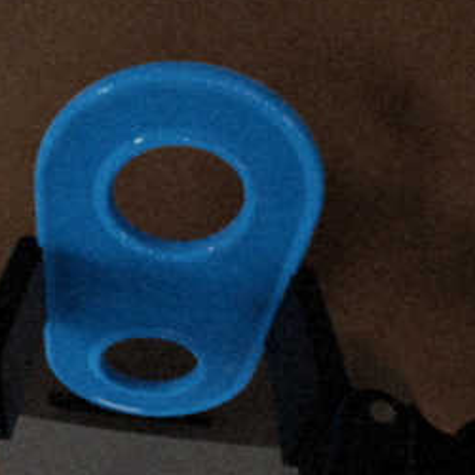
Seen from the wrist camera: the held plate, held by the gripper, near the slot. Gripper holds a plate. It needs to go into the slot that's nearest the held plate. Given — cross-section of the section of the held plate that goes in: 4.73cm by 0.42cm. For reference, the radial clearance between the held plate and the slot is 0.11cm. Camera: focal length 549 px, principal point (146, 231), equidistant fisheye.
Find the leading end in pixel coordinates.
(141, 410)
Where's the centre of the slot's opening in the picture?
(130, 409)
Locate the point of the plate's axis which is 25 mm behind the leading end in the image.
(150, 363)
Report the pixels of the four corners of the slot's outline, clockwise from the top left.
(49, 389), (212, 411), (213, 427), (45, 405)
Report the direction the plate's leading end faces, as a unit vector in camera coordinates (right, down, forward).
[-0.09, 0.73, 0.68]
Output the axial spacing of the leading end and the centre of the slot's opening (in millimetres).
4.8
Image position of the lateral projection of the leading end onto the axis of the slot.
(132, 399)
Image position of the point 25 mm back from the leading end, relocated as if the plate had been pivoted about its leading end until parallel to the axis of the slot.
(153, 349)
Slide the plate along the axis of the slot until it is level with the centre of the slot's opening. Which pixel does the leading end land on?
(140, 420)
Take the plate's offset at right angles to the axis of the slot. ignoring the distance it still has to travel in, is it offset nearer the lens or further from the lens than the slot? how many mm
nearer the lens, 3.6 mm
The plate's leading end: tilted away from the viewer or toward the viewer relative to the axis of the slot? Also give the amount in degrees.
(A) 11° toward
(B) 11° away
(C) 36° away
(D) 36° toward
B
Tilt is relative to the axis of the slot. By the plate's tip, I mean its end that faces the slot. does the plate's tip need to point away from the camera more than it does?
no
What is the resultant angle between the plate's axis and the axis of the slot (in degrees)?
11
